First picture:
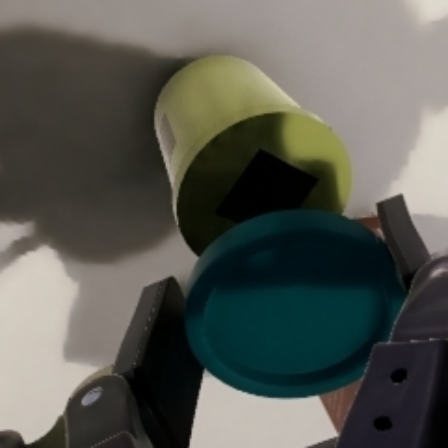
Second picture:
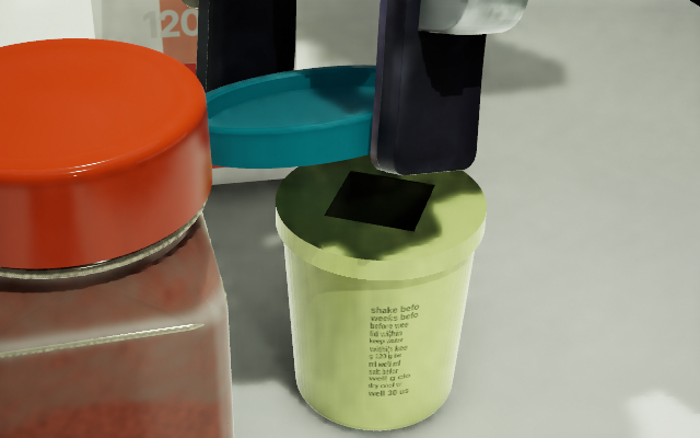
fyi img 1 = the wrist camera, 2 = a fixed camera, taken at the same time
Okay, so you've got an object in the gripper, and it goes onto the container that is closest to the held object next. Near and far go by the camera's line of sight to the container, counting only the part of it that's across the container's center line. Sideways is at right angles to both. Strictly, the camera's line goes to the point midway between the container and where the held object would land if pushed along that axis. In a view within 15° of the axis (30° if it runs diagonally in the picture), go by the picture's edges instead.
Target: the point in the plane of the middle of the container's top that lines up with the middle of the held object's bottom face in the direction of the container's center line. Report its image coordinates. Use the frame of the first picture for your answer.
(267, 249)
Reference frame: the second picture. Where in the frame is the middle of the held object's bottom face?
(310, 129)
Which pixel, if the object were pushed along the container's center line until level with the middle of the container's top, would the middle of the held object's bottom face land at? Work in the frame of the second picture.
(310, 212)
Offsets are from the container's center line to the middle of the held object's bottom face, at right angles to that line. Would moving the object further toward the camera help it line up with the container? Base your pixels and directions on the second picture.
No
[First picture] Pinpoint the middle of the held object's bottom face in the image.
(294, 298)
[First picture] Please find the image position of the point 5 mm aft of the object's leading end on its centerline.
(296, 313)
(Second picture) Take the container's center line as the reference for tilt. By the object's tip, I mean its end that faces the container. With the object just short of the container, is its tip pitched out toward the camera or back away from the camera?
Out toward the camera
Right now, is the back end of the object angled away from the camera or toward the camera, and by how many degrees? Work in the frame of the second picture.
Away from the camera, 13 degrees
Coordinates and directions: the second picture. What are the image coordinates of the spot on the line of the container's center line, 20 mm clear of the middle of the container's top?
(384, 117)
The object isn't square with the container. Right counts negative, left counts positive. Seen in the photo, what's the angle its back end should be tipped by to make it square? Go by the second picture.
-8°
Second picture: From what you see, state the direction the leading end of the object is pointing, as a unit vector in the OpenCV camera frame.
[0.12, 0.94, 0.33]
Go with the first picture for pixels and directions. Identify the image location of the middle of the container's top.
(267, 196)
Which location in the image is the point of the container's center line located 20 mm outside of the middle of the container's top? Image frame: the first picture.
(296, 241)
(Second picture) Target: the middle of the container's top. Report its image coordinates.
(380, 199)
